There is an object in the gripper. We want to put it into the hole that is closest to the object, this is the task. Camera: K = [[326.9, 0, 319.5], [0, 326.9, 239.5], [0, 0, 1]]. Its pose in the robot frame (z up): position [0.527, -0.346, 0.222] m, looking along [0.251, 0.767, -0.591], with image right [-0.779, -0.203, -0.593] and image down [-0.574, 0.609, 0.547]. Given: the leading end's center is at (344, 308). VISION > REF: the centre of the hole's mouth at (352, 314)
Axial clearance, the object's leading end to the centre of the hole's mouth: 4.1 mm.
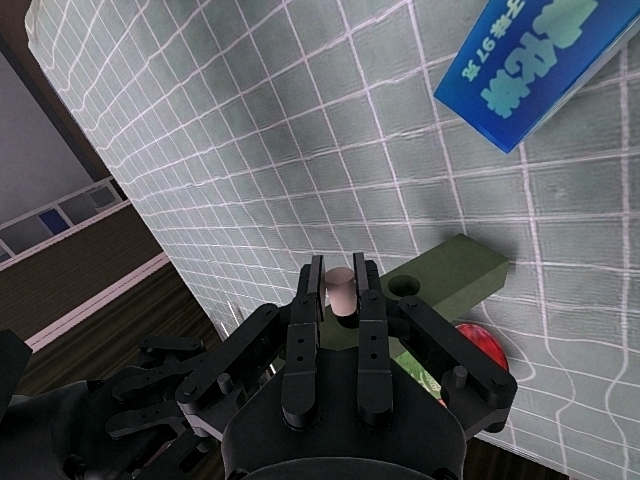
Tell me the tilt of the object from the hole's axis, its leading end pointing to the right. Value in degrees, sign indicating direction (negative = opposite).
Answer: 0.1
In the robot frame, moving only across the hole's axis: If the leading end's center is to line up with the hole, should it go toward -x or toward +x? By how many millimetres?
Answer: -x, 4.9 mm
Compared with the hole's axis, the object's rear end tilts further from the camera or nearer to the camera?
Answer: Further
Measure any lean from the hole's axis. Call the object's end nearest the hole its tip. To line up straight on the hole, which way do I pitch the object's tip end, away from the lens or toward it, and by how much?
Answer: Away from the lens, 9.8°
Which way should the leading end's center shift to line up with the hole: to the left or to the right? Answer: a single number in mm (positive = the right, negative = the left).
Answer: 4.9
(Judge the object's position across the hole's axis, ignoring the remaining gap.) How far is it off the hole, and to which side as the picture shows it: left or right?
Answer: 4.9 mm to the left
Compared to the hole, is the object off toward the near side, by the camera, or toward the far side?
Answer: Toward the far side, 2.7 mm.
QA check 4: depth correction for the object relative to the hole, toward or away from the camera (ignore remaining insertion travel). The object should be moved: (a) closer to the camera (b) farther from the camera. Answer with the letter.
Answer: a
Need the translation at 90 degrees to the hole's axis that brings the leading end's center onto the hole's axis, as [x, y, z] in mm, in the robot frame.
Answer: [-4.9, -2.4, -1.1]
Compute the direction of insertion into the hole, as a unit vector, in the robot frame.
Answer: [-0.43, 0.90, 0.00]
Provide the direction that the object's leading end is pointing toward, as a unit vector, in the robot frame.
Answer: [-0.52, 0.84, 0.13]
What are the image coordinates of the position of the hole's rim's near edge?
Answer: (355, 328)
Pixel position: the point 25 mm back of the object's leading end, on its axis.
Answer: (339, 277)
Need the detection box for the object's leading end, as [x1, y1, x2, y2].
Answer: [332, 301, 356, 316]
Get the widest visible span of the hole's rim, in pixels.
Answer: 34 px
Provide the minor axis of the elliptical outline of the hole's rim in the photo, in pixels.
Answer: 26 px
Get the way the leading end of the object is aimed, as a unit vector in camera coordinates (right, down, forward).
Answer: [0.16, 0.89, 0.44]
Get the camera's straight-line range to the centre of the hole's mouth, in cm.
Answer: 22.2 cm
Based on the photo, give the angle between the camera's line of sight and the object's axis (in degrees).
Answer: 51.7°
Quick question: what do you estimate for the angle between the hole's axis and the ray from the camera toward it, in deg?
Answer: 40.7°
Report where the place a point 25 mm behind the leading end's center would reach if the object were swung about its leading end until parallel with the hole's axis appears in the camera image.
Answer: (339, 281)
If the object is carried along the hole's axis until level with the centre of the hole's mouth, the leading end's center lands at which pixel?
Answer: (345, 312)
